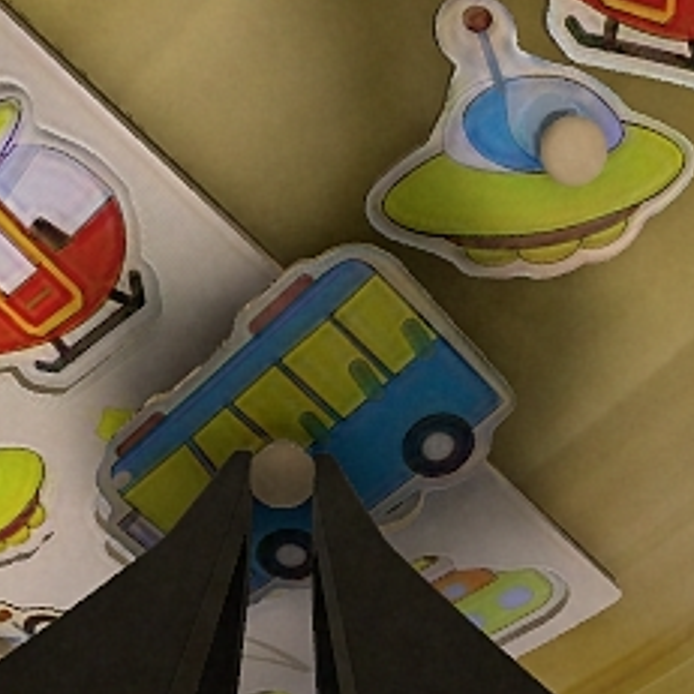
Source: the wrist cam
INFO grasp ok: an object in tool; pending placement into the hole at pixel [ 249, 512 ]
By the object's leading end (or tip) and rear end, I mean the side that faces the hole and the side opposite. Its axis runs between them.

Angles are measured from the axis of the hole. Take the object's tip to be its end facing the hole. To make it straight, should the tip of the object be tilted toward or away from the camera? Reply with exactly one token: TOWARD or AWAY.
TOWARD

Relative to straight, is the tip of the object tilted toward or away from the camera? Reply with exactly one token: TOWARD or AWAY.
AWAY

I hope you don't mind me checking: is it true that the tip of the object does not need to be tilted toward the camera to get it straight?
No

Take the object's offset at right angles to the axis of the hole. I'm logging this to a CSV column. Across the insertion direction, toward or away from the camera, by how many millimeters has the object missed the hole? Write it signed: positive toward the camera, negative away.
26.0

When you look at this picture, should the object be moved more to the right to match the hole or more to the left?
left

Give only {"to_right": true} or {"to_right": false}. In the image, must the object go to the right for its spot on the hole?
{"to_right": false}

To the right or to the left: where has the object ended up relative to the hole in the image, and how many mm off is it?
To the right, 6.2 mm
